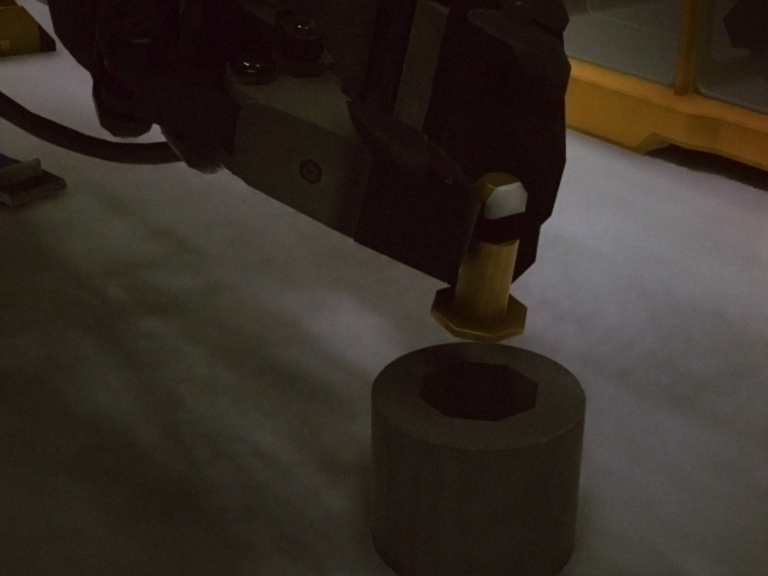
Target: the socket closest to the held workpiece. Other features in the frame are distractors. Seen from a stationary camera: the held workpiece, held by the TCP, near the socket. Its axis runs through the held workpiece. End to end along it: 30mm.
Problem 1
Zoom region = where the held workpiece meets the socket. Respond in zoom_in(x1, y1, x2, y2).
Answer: zoom_in(270, 70, 620, 420)
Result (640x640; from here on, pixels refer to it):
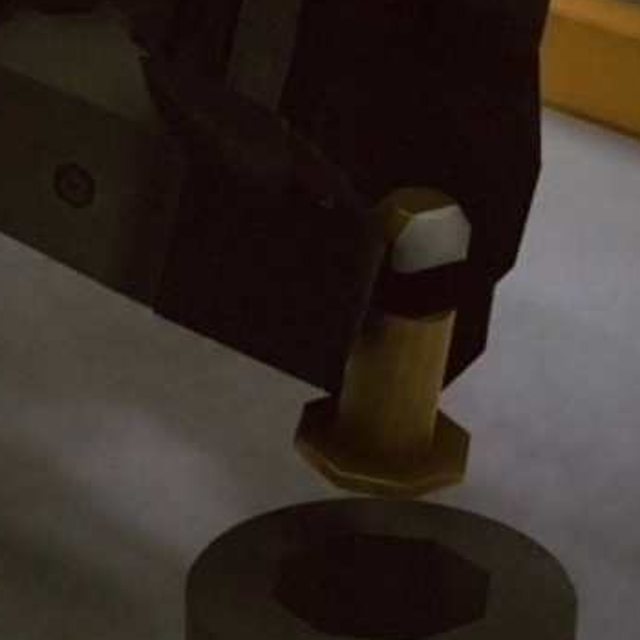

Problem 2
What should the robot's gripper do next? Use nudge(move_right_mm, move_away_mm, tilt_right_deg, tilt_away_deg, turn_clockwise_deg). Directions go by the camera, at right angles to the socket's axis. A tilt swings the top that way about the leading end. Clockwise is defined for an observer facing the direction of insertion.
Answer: nudge(0.6, -4.9, -6, 6, 0)

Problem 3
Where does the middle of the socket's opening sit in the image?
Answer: [381, 585]

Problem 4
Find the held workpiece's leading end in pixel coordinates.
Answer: [380, 451]

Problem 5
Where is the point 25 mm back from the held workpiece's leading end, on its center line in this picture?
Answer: [417, 242]

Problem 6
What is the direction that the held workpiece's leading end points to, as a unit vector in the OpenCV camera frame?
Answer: [-0.11, 0.85, 0.52]

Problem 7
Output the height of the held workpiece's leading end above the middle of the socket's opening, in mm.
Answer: 13.3 mm

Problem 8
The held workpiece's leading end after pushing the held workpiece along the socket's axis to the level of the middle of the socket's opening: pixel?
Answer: [376, 562]
